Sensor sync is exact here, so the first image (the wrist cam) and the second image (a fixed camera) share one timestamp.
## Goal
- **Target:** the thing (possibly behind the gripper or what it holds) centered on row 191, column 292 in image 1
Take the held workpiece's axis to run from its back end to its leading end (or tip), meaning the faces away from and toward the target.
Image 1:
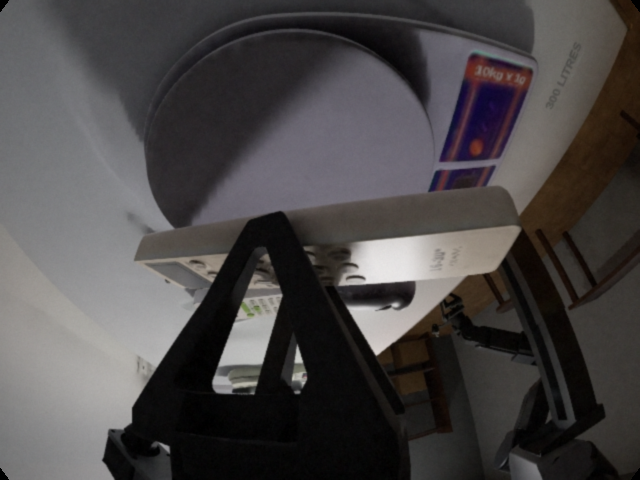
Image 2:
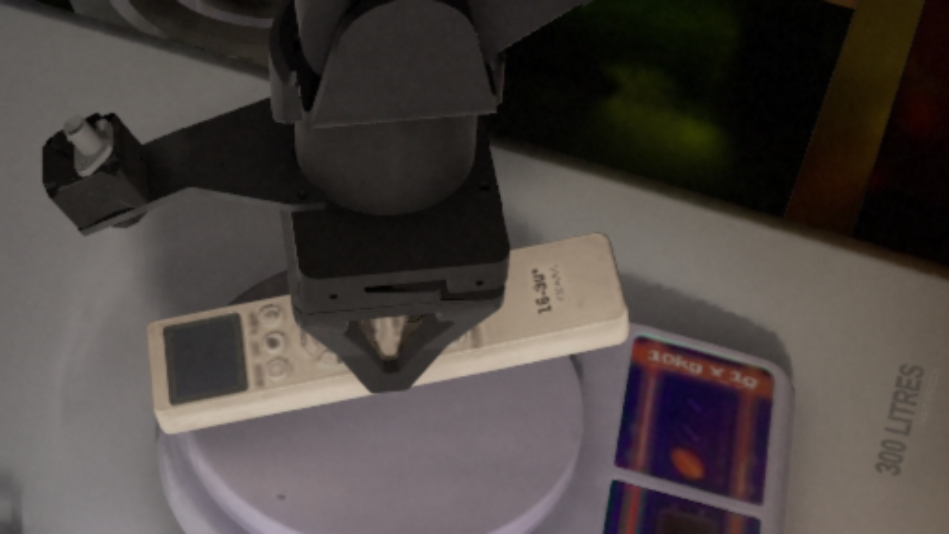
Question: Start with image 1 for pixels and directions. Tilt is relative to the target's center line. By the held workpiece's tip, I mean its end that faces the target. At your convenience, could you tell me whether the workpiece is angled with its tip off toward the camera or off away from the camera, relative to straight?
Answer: Toward

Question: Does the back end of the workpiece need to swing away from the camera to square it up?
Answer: No

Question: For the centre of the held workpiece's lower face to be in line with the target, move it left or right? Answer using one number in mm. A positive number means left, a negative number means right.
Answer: 0.4
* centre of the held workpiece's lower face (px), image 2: (391, 349)
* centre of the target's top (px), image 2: (386, 393)

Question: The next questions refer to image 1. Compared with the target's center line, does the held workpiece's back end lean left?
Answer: yes
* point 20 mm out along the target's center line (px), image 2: (389, 355)
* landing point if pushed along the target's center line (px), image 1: (293, 193)

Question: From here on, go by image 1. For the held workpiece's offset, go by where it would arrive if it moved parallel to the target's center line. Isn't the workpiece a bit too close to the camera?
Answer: No
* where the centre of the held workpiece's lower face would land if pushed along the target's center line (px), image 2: (386, 396)
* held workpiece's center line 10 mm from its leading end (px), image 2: (387, 332)
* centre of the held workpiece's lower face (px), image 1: (296, 232)
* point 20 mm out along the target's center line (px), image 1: (294, 221)
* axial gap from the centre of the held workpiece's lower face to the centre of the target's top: 25.3 mm
